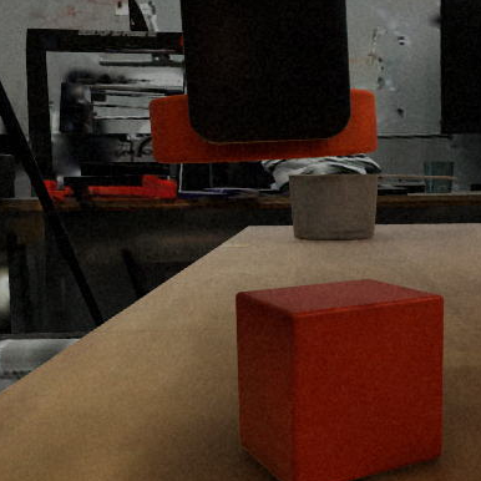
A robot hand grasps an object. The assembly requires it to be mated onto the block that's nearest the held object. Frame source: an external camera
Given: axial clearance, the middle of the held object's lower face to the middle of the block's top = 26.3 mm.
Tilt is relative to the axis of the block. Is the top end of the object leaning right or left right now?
Left

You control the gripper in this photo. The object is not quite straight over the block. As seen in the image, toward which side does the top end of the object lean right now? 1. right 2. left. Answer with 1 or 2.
2

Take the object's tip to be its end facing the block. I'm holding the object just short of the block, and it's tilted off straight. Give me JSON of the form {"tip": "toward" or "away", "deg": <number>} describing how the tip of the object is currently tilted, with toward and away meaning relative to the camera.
{"tip": "away", "deg": 3}

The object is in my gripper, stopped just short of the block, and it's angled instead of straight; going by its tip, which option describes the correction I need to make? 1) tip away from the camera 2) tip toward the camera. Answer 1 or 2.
2

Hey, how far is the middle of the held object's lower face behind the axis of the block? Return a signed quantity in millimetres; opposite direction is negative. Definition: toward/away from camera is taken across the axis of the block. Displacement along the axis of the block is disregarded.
-19.0

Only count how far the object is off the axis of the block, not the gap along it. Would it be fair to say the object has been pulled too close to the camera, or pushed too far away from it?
pulled

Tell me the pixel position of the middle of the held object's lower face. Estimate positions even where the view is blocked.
(268, 157)

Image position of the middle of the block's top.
(337, 292)

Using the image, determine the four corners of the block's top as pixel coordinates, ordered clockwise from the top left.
(233, 290), (370, 277), (446, 294), (292, 312)

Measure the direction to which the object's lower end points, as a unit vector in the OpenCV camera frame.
[0.05, 0.99, 0.14]

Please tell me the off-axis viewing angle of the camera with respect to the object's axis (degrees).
89

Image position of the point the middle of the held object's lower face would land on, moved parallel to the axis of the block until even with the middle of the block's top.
(270, 311)
